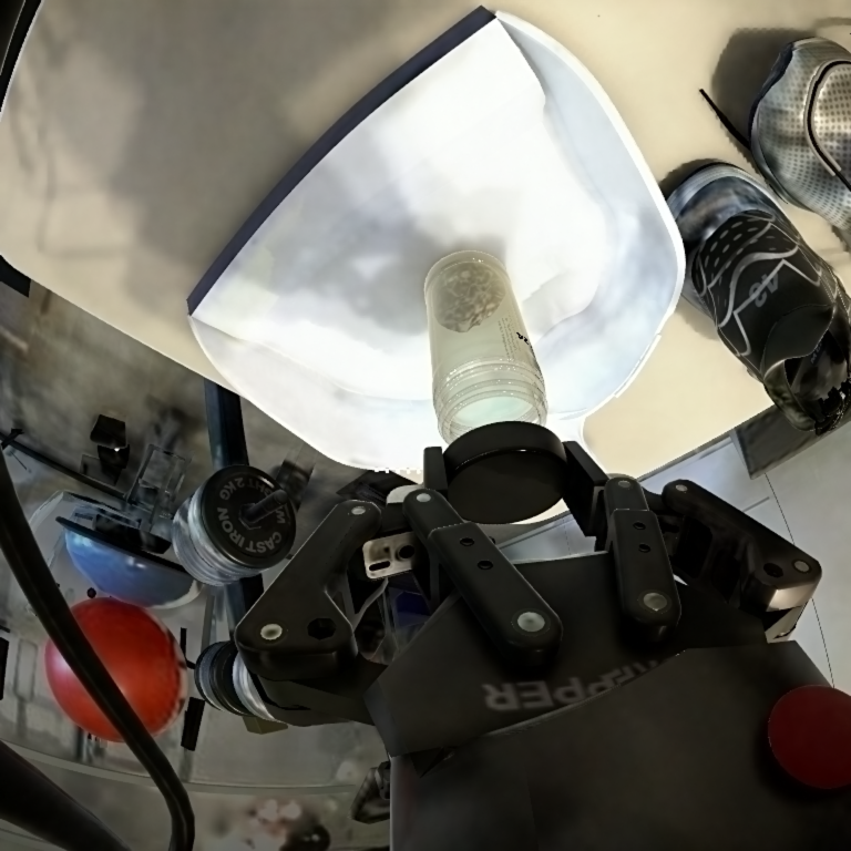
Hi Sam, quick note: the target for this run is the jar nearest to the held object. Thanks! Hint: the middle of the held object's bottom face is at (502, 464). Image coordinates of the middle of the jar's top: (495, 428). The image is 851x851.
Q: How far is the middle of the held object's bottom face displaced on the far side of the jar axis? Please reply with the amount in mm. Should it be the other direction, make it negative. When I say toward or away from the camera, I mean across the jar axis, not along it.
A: +6.1
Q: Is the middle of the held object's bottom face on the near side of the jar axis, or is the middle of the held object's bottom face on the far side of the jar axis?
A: Far side
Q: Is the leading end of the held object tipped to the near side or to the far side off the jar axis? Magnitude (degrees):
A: 6° to the far side
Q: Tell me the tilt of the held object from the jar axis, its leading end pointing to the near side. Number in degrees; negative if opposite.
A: -6
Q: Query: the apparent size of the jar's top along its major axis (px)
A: 107
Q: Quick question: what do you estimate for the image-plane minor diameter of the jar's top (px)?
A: 64
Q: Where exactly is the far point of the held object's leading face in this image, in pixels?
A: (508, 498)
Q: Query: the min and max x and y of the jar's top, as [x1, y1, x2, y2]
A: [442, 392, 547, 458]
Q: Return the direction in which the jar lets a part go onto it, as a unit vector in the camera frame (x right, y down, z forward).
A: [-0.05, -0.79, 0.62]
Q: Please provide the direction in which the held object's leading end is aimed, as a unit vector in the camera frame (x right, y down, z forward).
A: [-0.02, -0.72, 0.69]
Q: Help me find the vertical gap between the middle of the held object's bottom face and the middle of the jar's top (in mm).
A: 13.4
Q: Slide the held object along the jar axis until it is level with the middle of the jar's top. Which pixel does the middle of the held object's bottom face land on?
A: (497, 437)
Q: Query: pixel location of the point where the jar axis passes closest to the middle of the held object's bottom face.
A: (500, 456)
